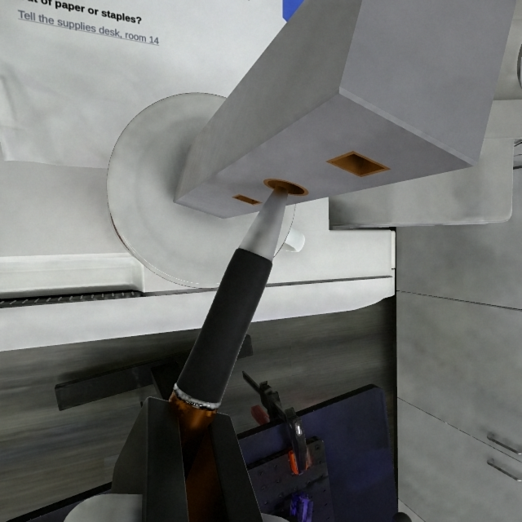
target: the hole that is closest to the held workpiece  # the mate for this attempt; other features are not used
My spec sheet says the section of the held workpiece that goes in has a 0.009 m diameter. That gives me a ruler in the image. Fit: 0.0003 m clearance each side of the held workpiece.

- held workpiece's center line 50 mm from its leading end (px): (205, 374)
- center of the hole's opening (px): (285, 187)
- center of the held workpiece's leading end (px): (282, 188)
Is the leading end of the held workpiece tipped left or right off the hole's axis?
right
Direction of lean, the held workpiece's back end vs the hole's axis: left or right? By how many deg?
left, 7°
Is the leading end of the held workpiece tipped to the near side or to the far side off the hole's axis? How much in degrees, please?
0°
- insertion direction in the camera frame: [0.26, -0.96, 0.06]
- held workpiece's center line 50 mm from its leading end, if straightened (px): (230, 382)
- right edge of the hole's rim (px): (304, 192)
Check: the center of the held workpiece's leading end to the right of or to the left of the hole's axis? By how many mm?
left, 1 mm
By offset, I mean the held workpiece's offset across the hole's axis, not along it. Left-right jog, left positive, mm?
-1 mm
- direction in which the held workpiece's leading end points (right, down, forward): [0.38, -0.92, 0.06]
